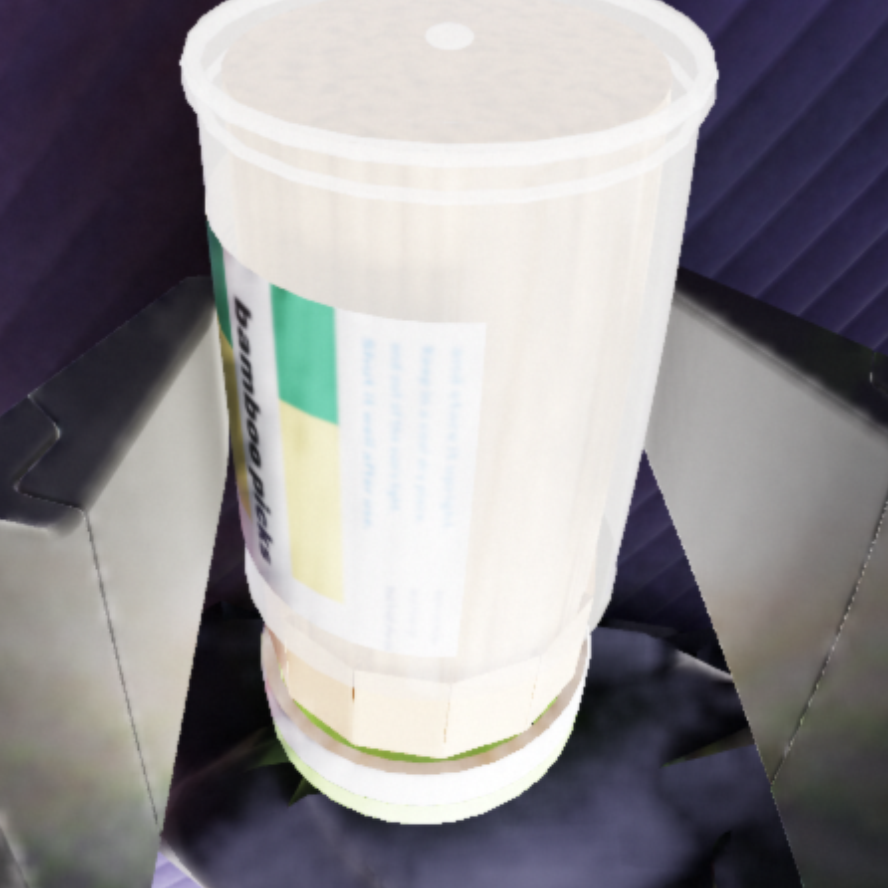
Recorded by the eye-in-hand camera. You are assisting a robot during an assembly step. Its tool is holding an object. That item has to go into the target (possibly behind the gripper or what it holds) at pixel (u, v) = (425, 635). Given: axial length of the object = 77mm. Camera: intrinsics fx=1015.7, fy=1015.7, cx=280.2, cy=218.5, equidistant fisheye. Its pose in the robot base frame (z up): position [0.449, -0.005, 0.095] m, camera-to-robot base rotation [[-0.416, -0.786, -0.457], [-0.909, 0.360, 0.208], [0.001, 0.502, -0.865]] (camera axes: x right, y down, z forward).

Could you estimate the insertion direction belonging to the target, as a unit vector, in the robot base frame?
[-0.94, 0.33, 0.00]

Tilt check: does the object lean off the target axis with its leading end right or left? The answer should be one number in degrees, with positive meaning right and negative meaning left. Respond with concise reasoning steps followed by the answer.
Leading end at [426, 625]
50 mm back along its center line: [443, 300]
If it were straight, that would be at [427, 302]
The difference has a component of 16.4 px right
At about 10.55 px/mm, that's 16.4 / 10.55 = 1.6 mm
Its back end leans asin(1.6 / 50) = 2° that way, so its leading end points left
So: -2

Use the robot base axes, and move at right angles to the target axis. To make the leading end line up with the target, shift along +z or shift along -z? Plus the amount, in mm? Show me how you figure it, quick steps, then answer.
Move right ≈ 0.0 mm, along [-0.33, -0.94, 0.11]
Move farther from the camera ≈ 5.3 mm, along [-0.04, -0.11, -0.99]
z: 0.0 × 0.11 + 5.3 × -0.99 = -5.2 mm
So: -z, 5.2 mm

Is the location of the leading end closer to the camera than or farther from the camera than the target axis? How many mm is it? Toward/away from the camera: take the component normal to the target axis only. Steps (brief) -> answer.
Leading end at [426, 625], target at [425, 635]
Gap along the axis ≈ 9.4 mm
Pushed straight in, it lands at [425, 666]
Its miss has a component of 31.4 px closer to the camera
Scale that way ≈ 5.91 px/mm
Offset = 31.4 / 5.91 = 5.3 mm
So: closer, 5.3 mm

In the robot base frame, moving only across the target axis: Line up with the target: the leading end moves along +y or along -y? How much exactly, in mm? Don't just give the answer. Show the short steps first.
Move right ≈ 0.0 mm, along [-0.33, -0.94, 0.11]
Move farther from the camera ≈ 5.3 mm, along [-0.04, -0.11, -0.99]
y: 0.0 × -0.94 + 5.3 × -0.11 = -0.6 mm
So: -y, 0.6 mm

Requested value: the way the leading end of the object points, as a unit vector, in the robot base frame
[-0.93, 0.36, 0.01]

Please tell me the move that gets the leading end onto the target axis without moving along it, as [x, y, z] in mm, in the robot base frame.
[-0.2, -0.5, -5.3]
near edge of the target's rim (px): [422, 763]
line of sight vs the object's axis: 37 degrees
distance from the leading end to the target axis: 5.3 mm
